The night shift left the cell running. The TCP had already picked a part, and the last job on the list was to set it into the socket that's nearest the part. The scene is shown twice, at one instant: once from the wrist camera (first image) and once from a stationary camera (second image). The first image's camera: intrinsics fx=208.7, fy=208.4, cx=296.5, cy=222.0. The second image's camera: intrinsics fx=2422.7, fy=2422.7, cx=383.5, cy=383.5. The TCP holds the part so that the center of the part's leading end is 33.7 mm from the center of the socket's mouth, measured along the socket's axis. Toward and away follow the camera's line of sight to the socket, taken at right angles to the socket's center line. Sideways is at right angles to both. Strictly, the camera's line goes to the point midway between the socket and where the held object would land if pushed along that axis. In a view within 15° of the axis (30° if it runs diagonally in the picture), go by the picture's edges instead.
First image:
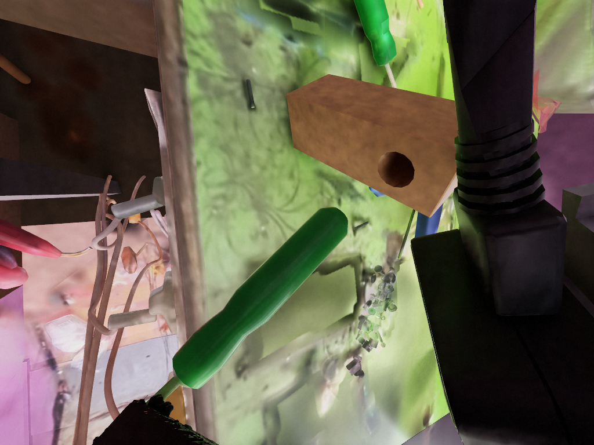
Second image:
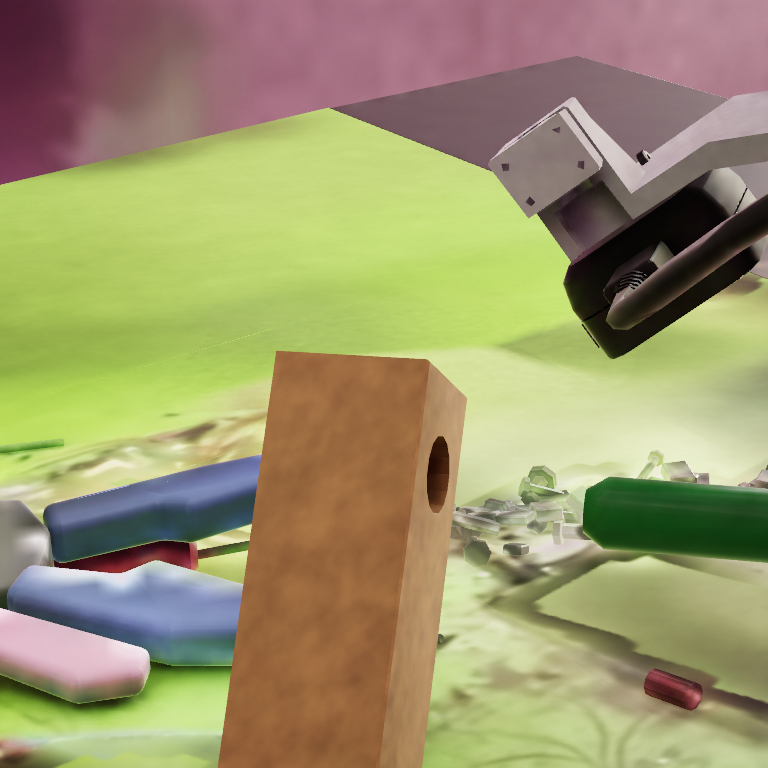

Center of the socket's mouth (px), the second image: (438, 474)
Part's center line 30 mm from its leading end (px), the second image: (716, 520)
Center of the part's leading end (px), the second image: (584, 510)

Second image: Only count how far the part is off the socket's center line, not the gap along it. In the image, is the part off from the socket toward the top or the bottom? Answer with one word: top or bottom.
bottom

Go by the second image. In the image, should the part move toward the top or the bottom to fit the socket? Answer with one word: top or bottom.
top
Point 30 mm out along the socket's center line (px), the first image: (354, 205)
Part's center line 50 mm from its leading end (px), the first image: (254, 300)
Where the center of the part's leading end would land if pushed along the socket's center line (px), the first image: (382, 177)

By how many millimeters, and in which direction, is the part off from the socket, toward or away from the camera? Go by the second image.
6 mm away from the camera

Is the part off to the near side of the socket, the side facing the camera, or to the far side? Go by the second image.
far
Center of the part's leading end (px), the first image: (339, 215)
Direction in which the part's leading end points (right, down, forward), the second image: [-0.98, -0.07, 0.19]
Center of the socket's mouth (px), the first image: (394, 170)

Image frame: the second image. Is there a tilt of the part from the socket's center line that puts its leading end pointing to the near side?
Yes

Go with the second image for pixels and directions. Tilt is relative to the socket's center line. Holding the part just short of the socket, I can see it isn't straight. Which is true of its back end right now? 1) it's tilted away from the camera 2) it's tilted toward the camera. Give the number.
1
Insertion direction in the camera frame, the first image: [0.73, -0.58, 0.36]
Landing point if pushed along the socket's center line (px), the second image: (443, 500)

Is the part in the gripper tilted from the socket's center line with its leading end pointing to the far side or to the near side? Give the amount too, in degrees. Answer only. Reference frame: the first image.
Near side, 5.2°

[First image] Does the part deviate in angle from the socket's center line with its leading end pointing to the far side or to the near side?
Near side
